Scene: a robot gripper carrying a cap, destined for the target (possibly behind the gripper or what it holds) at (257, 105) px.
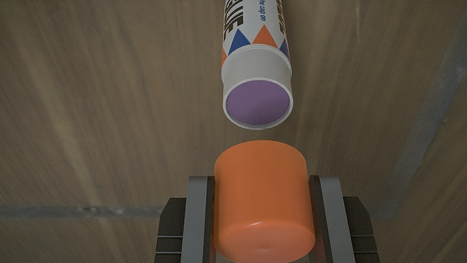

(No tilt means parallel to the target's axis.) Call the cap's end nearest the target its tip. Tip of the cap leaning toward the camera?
Yes
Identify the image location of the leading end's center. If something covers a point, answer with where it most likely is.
(259, 168)
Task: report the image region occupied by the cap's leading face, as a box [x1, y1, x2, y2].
[214, 139, 305, 192]
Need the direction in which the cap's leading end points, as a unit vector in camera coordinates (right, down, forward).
[-0.01, -0.76, 0.65]
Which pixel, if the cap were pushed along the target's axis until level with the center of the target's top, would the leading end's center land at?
(256, 102)
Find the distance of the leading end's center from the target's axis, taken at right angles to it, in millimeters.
1.8 mm
